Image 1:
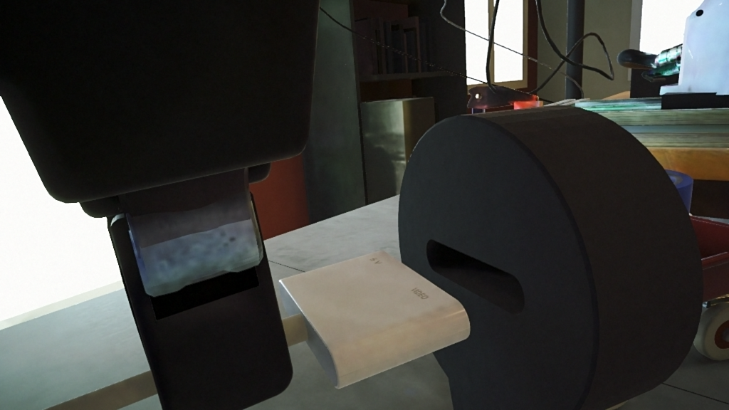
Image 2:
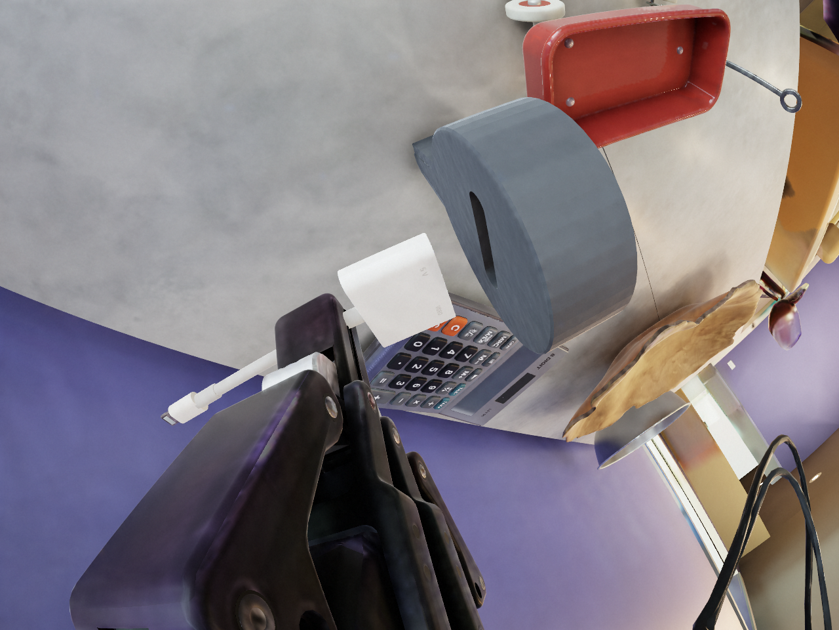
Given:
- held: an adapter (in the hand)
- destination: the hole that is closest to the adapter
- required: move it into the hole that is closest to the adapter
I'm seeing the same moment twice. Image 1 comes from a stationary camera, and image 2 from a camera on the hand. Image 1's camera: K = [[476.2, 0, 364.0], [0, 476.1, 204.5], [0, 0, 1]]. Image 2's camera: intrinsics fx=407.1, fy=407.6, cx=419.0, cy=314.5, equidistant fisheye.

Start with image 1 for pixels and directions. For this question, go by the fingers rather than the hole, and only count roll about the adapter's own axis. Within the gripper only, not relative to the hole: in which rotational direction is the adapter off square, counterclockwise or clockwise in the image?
Clockwise
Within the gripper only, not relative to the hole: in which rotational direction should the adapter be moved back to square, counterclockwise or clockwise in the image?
Counterclockwise
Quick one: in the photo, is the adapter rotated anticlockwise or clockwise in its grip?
It's rotated clockwise in its grip.
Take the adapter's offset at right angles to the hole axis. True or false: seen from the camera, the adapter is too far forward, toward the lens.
True
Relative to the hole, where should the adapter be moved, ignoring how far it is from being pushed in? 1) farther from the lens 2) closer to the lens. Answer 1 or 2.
1
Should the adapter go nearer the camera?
No
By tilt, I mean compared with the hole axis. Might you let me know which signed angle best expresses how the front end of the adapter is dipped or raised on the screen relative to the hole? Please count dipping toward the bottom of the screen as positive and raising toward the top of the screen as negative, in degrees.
-4°
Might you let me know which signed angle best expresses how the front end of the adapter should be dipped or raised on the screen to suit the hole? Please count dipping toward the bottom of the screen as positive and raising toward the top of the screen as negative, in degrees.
+4°
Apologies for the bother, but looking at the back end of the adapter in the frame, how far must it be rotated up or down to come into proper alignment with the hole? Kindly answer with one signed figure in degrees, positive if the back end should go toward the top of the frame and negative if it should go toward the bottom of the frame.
+4°
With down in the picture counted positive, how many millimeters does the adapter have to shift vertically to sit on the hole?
-0.7 mm
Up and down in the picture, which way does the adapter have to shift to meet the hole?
Up
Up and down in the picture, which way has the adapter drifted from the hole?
Down
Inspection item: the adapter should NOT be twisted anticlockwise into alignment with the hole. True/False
False
